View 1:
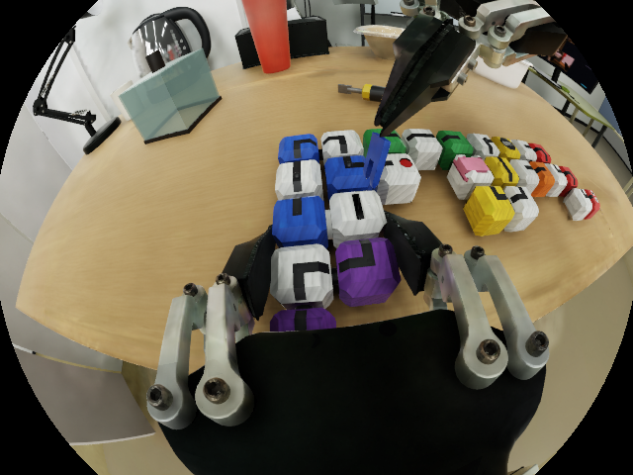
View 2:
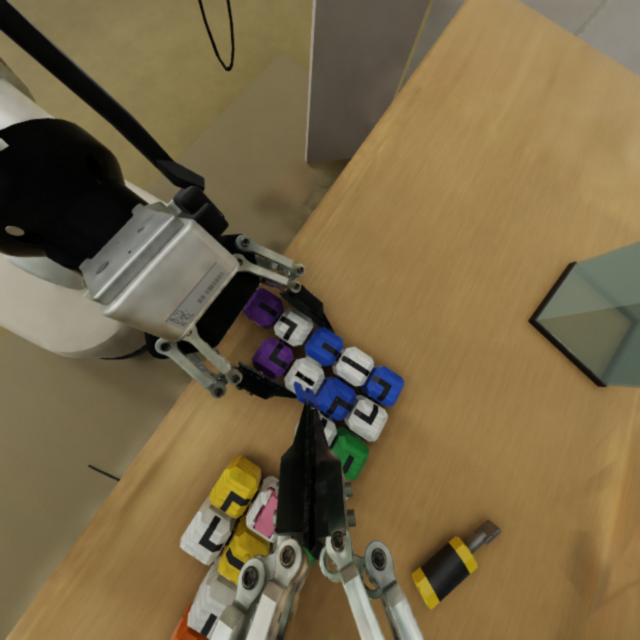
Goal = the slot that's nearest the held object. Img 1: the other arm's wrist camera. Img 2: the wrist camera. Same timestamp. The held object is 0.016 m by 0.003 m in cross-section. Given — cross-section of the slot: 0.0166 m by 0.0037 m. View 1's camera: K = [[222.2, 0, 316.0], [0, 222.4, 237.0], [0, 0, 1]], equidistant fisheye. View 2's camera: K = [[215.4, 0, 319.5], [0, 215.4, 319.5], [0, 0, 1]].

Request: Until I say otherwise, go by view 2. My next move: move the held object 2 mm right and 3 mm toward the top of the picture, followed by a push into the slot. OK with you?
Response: No. Swing the held object's back end 8.4° left and 23.4° toward the top of the picture, pivoting on its leading end. Then make that move, and guide it straight in.
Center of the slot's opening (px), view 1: (358, 205)
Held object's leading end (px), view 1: (368, 182)
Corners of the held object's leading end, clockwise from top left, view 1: (362, 175), (366, 175), (375, 189), (371, 189)
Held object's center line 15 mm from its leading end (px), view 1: (377, 151)
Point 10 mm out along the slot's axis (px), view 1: (359, 192)
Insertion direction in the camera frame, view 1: [0.09, 0.51, 0.85]
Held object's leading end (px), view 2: (302, 385)
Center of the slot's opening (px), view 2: (304, 378)
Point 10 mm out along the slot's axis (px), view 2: (305, 379)
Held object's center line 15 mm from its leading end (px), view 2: (306, 397)
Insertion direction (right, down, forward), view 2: [-0.11, 0.18, 0.98]
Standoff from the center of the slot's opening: 17 mm
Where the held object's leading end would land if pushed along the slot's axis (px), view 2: (301, 383)
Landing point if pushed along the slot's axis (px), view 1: (365, 204)
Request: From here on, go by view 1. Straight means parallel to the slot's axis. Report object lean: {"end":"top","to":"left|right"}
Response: {"end":"top","to":"right"}
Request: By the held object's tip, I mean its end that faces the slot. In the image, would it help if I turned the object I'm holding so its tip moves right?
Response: Yes
